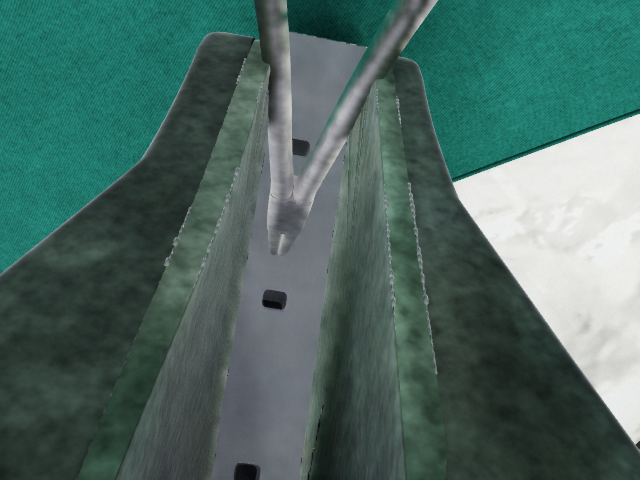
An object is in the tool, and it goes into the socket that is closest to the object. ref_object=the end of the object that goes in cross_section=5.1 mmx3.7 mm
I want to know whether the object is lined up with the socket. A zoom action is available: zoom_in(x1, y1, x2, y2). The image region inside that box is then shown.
zoom_in(210, 210, 340, 340)
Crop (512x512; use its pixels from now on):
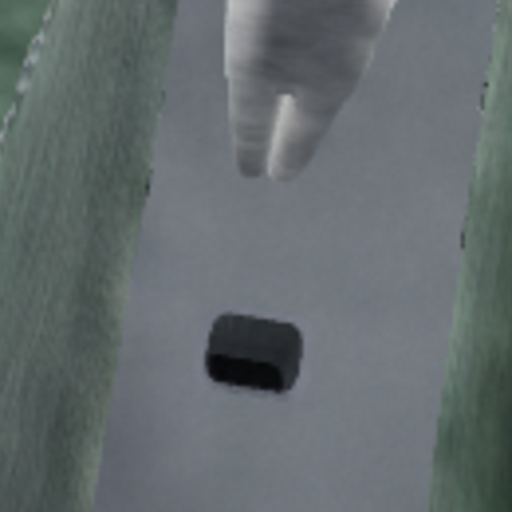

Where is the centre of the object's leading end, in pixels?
(267, 164)

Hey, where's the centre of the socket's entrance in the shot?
(254, 352)

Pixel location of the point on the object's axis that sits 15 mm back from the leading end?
(288, 80)

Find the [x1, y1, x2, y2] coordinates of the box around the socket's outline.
[205, 313, 302, 392]

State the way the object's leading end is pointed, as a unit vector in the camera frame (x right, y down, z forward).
[-0.12, 0.28, 0.95]

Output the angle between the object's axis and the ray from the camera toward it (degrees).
16

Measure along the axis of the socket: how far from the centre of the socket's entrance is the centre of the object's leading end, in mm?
Unclear when looking along the axis: roughly 20 to 39 mm. A look from the side would help.

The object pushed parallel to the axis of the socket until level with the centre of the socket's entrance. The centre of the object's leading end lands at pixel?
(224, 283)

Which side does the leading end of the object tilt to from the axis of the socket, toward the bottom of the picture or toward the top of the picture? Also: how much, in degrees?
0 degrees

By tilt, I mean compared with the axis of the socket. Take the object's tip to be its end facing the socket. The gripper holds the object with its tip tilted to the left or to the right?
The tip is tilted to the right.

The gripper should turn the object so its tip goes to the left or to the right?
So the tip goes to the left.

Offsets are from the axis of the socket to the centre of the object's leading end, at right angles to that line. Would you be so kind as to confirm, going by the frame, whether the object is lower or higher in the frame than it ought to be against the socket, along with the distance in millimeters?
Higher, 4.3 mm

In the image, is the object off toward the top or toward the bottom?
Top
